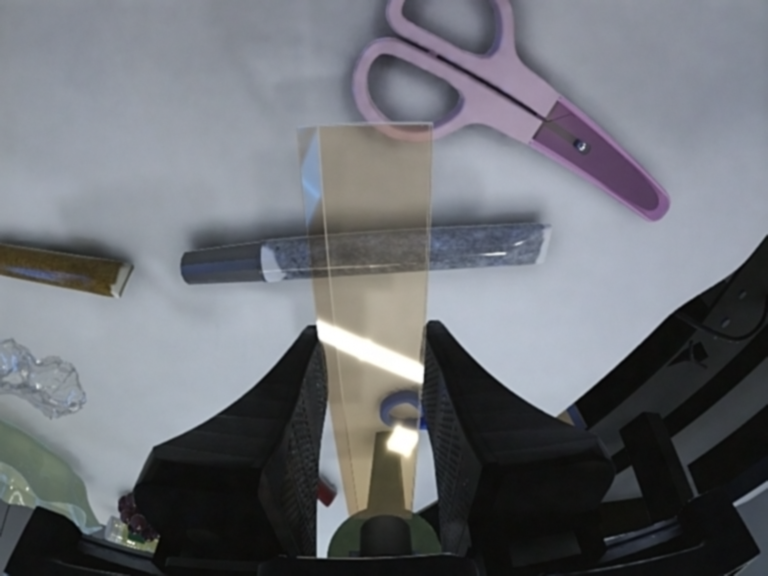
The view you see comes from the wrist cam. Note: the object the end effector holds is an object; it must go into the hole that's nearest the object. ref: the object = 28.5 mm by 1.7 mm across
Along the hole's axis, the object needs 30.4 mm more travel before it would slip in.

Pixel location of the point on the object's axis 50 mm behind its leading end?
(377, 457)
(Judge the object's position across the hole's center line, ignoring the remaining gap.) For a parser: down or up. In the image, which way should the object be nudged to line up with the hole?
down
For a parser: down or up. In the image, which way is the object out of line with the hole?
up
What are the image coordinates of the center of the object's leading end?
(380, 517)
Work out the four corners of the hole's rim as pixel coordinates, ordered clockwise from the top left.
(352, 551), (415, 551), (415, 561), (351, 562)
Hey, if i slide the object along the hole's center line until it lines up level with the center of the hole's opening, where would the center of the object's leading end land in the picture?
(387, 531)
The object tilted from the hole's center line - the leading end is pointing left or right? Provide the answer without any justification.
Left
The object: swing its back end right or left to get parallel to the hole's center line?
Left
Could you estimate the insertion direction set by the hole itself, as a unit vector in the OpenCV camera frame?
[0.12, 0.74, 0.66]
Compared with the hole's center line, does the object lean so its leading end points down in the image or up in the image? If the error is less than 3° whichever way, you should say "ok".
Down
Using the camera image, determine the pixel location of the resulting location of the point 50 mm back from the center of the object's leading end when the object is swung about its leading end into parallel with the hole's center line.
(361, 480)
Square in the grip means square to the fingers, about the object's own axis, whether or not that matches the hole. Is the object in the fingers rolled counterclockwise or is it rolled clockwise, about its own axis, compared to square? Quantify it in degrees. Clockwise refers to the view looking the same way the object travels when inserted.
Clockwise, 2°
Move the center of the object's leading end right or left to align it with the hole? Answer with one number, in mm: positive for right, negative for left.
-2.4
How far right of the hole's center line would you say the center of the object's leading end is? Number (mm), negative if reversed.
2.4
